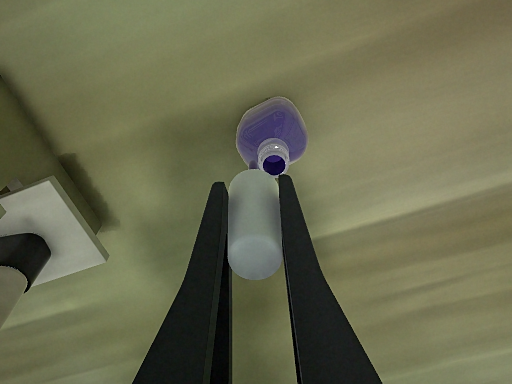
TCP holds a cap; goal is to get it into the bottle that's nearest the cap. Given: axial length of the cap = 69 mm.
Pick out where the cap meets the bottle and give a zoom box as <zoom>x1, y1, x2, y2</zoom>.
<zoom>190, 110, 290, 210</zoom>
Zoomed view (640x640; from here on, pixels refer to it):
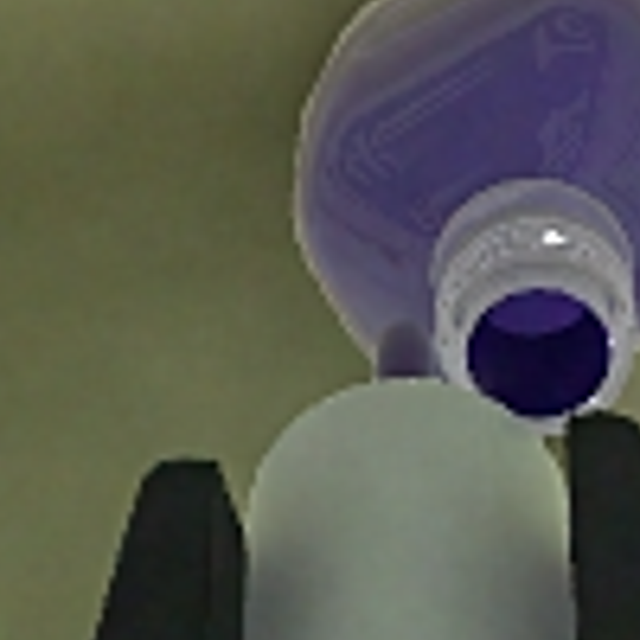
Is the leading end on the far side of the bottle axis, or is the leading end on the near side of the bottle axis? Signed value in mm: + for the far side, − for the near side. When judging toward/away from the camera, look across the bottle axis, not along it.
-2.5
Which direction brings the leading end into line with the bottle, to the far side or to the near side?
far side
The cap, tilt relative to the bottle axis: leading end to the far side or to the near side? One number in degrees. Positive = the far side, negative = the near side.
+5
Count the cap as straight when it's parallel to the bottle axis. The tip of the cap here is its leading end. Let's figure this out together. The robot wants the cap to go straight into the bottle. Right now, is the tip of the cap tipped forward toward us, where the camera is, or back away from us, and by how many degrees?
Back away from us, 5 degrees.
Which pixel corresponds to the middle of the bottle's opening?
(539,355)
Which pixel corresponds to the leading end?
(405,343)
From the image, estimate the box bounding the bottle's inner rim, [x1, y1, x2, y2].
[468, 291, 609, 418]
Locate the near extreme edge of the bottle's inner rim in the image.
(537,290)
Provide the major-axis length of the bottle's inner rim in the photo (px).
142 px
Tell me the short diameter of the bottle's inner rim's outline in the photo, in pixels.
127 px
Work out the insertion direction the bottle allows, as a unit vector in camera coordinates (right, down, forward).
[0.00, -0.49, 0.87]
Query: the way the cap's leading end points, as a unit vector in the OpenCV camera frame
[-0.01, -0.41, 0.91]
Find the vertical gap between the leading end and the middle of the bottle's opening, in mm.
2.6 mm
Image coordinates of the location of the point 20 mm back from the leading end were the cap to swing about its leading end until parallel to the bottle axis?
(402,497)
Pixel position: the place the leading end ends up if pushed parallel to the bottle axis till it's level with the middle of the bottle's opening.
(405,325)
